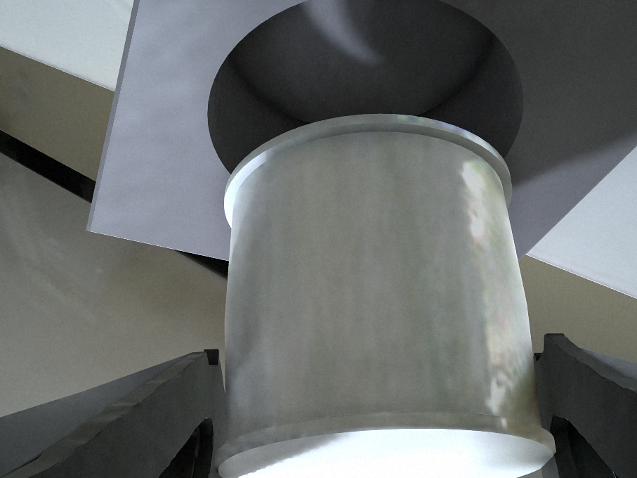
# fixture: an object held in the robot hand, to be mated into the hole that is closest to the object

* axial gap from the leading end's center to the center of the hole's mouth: 9.0 mm
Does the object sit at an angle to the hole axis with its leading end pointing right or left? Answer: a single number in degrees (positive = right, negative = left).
0
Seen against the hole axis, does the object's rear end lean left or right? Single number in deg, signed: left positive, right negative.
0
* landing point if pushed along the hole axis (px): (364, 162)
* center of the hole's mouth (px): (364, 127)
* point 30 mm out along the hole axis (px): (373, 272)
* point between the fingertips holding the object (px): (377, 379)
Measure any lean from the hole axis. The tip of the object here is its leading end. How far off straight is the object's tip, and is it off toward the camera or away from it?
9°, toward the camera
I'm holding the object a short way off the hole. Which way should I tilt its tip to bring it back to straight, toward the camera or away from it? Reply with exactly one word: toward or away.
away
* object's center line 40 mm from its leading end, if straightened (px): (378, 417)
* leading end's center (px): (366, 200)
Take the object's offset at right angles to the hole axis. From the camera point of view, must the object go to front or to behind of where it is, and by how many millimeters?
To front, 8.4 mm
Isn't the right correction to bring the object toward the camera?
Yes
